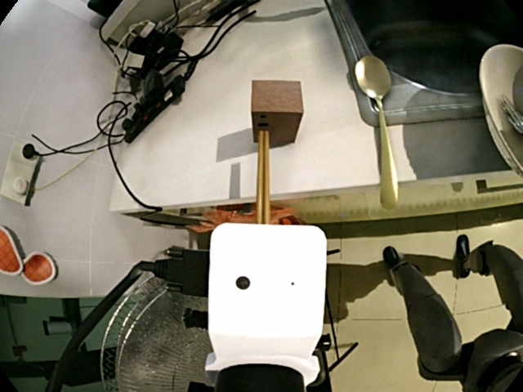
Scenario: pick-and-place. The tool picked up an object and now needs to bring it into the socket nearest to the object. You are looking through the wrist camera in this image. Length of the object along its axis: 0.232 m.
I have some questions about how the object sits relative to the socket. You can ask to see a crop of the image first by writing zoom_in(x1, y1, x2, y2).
zoom_in(220, 100, 320, 200)
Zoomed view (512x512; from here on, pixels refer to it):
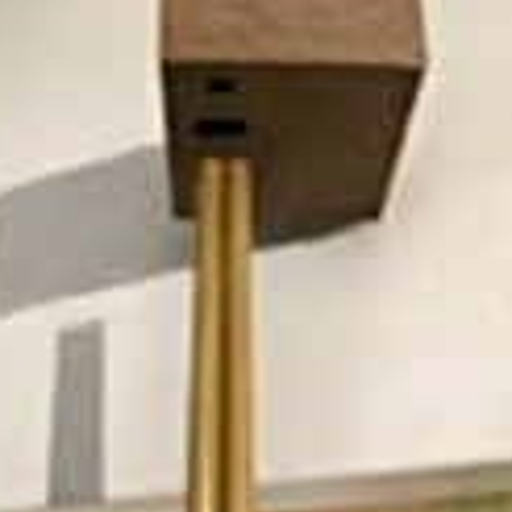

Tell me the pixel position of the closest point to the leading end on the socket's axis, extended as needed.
[220, 162]

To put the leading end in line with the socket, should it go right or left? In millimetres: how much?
1 mm left

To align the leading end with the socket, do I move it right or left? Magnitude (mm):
1 mm left

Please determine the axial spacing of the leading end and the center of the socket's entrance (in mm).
9

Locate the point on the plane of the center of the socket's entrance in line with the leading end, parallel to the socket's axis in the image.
[223, 129]

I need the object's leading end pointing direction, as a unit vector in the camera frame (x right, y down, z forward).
[0.01, -0.98, 0.19]

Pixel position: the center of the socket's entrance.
[220, 128]

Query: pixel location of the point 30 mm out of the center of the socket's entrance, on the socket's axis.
[220, 254]

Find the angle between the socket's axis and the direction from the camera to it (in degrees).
59

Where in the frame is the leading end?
[223, 163]

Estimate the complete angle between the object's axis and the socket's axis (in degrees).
1
